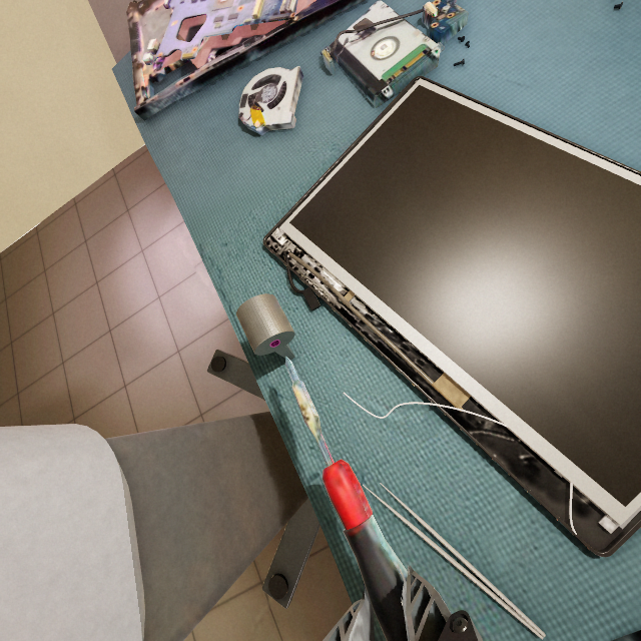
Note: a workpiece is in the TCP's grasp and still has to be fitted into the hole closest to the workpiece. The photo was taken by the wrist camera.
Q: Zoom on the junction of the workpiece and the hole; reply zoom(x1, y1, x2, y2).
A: zoom(230, 300, 340, 410)
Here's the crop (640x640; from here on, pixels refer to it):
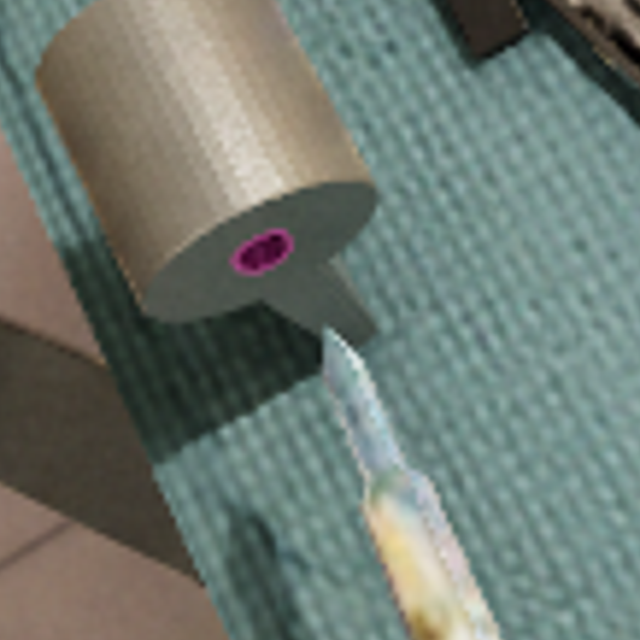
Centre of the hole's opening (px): (264, 252)
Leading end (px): (325, 330)
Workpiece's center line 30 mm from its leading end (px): (439, 557)
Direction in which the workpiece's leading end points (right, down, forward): [-0.47, -0.78, 0.42]
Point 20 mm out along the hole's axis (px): (339, 401)
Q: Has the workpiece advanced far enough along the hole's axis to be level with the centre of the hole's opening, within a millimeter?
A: No
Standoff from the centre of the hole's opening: 10.7 mm
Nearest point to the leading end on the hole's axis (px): (303, 331)
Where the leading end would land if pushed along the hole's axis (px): (285, 254)
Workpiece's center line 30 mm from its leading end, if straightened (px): (443, 560)
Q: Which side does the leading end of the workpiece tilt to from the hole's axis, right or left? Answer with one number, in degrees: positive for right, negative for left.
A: 0
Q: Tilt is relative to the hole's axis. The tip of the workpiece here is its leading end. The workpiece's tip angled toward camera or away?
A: away
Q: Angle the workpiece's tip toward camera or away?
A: toward
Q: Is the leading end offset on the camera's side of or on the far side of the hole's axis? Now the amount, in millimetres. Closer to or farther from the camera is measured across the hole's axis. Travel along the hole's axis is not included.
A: Far side, 3.8 mm
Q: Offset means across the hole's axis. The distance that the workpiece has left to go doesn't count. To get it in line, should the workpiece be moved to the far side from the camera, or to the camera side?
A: To the camera side, 3.8 mm.
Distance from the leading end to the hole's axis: 4.4 mm
